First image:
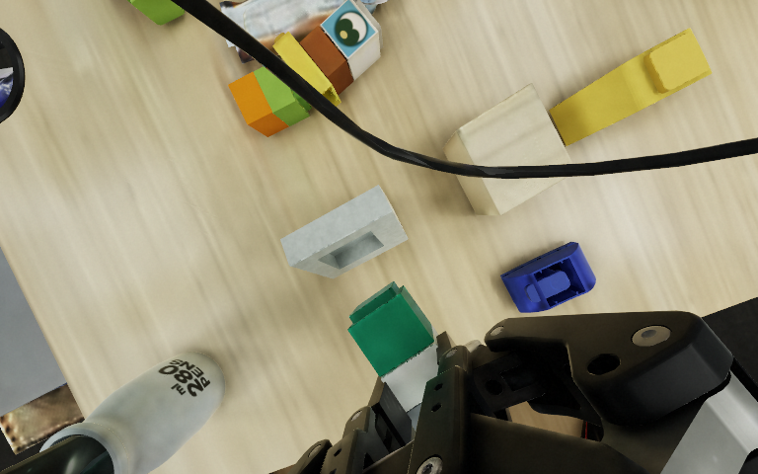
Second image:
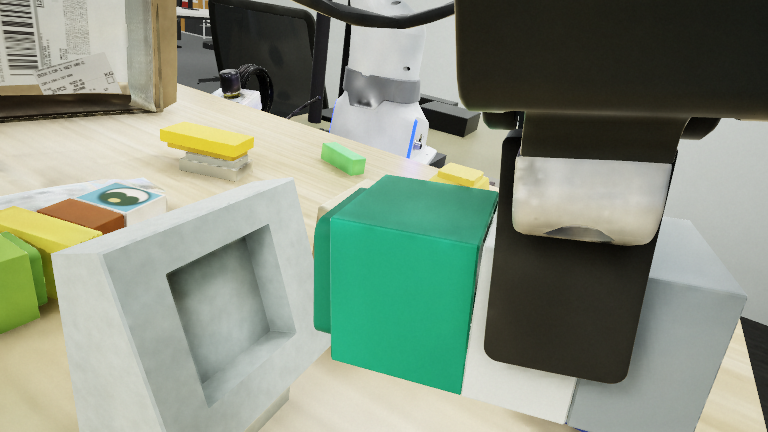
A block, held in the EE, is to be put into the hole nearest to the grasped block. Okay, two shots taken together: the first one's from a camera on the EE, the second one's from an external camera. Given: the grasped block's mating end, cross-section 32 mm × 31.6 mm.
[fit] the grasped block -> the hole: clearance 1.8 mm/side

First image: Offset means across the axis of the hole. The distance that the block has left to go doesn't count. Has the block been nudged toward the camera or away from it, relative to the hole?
Toward it
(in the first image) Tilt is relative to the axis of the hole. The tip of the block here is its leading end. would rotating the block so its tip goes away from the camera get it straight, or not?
yes
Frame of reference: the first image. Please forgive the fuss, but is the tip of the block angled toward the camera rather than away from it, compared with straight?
Yes
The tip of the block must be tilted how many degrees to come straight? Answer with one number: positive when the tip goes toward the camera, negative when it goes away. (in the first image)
-14°
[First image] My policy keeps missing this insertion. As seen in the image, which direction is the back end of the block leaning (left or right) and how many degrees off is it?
Right, 11 degrees
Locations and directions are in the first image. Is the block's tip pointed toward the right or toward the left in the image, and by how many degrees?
Toward the left, 11°
